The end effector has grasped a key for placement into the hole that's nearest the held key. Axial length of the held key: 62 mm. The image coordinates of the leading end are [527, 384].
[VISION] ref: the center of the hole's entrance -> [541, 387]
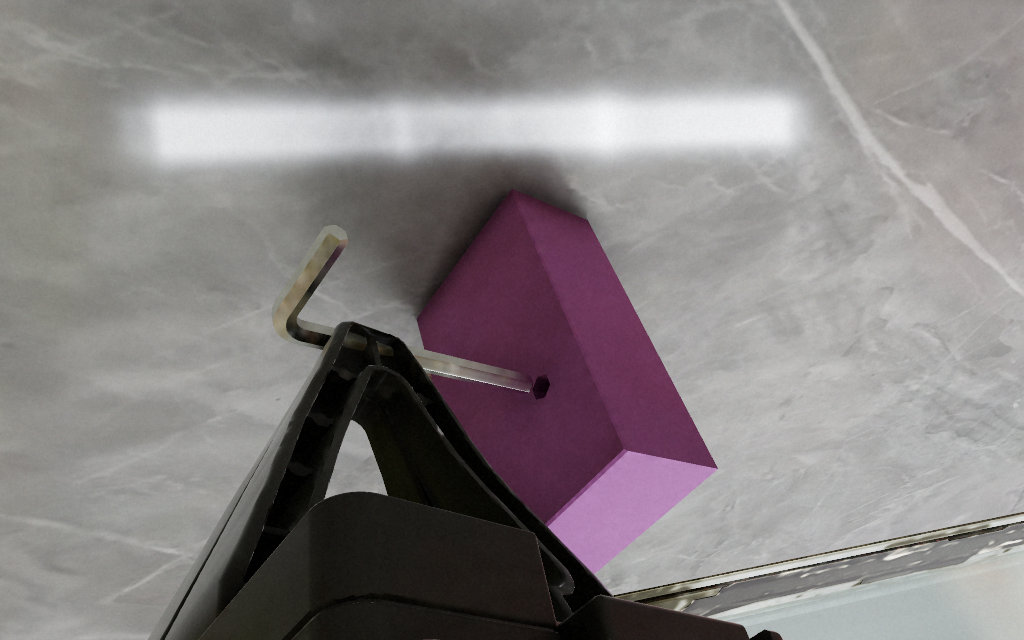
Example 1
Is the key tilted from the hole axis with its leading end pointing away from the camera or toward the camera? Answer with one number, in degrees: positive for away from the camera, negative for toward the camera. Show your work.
Leading end at [527, 384]
50 mm back along its center line: [327, 336]
If it were straight, that would be at [318, 334]
The difference has a component of 8.5 px toward the camera
At about 2.07 px/mm, that's 8.5 / 2.07 = 4.1 mm
Its rear end leans asin(4.1 / 50) = 5° that way, so its leading end points away from the camera
Answer: +5
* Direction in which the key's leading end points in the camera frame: [0.74, 0.23, 0.63]

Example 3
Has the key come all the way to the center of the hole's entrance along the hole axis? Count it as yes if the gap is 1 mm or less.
No
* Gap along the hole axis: 3.5 mm
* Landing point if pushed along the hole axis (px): [540, 387]
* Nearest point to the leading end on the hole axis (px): [528, 384]
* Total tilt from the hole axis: 5°
